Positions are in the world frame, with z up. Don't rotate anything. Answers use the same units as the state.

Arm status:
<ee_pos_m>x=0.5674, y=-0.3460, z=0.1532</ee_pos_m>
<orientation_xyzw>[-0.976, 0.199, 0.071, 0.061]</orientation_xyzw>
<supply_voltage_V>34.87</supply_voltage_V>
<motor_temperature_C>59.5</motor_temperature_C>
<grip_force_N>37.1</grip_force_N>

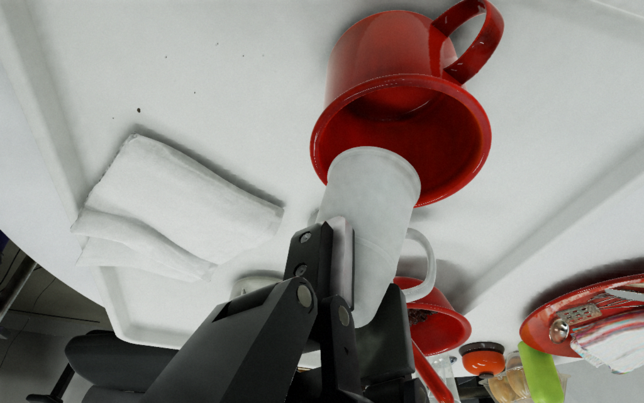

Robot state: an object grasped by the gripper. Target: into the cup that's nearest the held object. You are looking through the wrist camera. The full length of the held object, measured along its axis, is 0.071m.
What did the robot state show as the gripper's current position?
x=0.5674, y=-0.3460, z=0.1532
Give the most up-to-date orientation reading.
[-0.976, 0.199, 0.071, 0.061]
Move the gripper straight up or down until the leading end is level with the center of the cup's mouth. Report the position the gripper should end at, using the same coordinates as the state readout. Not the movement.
x=0.5674, y=-0.3460, z=0.1346
